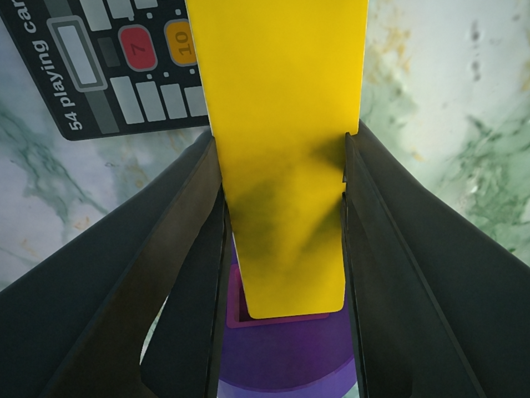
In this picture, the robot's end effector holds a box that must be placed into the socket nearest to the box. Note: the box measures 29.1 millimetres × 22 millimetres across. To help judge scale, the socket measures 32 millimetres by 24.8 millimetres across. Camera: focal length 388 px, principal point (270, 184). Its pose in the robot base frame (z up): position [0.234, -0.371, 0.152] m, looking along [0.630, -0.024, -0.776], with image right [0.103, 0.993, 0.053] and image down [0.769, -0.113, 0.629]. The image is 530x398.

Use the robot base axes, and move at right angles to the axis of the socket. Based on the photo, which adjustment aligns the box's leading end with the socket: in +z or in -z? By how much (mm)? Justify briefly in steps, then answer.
Move right ≈ -6.3 mm, along [0.00, 1.00, -0.03]
Move away from the camera ≈ 13.5 mm, along [0.00, -0.03, -1.00]
z: -6.3 × -0.03 + 13.5 × -1.0 = -13.3 mm
Answer: -z, 13.3 mm

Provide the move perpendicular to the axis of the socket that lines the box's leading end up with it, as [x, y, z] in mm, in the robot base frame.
[0.0, -6.7, -13.3]

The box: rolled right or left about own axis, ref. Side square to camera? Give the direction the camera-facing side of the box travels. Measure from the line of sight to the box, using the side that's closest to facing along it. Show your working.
Across its leading end, its midline runs from (249, 291) to (336, 283)
Square to the camera, that would run from (249, 289) to (337, 284)
So it's rolled about 3° right
Answer: Right

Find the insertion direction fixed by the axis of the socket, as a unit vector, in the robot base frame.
[1.00, 0.00, 0.00]

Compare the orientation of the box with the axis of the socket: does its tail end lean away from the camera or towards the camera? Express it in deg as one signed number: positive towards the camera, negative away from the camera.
+1

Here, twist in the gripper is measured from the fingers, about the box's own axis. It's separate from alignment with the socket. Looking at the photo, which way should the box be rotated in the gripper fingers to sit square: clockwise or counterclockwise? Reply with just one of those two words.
clockwise

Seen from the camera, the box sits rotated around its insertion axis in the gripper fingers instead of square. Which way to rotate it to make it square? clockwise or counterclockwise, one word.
clockwise

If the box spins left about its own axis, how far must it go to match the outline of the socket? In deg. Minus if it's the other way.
0

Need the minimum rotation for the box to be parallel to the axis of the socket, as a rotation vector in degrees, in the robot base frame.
[0, -1, 2]

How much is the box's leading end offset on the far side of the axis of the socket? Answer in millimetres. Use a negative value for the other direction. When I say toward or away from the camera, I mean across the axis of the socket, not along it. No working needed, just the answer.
-13.5

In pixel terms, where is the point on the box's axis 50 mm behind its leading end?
(285, 166)

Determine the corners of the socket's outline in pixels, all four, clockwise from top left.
(234, 268), (312, 259), (322, 313), (233, 322)

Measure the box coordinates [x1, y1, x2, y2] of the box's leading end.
[249, 256, 343, 321]

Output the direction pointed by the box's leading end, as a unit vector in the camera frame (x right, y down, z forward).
[0.08, 0.76, 0.65]

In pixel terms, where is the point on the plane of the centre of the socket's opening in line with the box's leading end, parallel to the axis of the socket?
(296, 318)
